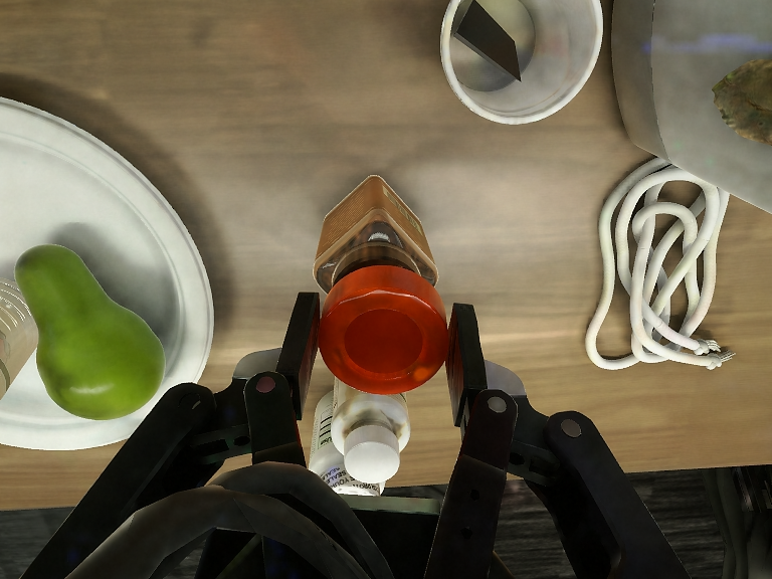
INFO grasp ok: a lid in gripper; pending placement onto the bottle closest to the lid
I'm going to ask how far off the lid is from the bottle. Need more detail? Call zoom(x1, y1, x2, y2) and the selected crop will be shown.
zoom(280, 210, 500, 430)
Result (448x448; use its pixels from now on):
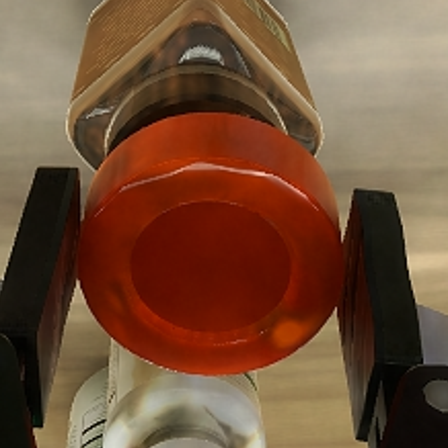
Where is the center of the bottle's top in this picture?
(199, 183)
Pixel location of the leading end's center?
(211, 225)
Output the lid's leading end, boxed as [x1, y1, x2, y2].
[84, 111, 338, 326]
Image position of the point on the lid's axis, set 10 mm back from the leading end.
(211, 257)
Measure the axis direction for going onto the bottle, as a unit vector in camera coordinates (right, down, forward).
[-0.04, -0.43, 0.90]
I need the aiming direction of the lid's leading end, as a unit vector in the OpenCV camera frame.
[0.01, -0.48, 0.87]
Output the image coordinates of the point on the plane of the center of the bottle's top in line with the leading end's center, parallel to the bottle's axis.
(207, 175)
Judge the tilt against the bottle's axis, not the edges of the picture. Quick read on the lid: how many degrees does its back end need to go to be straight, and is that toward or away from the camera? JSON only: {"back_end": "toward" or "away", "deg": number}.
{"back_end": "toward", "deg": 3}
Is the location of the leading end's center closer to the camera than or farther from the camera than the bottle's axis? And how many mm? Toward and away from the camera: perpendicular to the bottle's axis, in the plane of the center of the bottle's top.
1 mm closer
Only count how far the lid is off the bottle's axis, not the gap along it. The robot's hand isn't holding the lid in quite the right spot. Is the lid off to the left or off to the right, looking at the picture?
It's off to the right.
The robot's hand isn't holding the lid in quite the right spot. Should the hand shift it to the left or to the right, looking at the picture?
It should shift it to the left.
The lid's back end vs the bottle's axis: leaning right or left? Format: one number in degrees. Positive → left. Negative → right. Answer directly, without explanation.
3
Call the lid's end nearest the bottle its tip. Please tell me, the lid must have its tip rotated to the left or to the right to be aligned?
To the left.
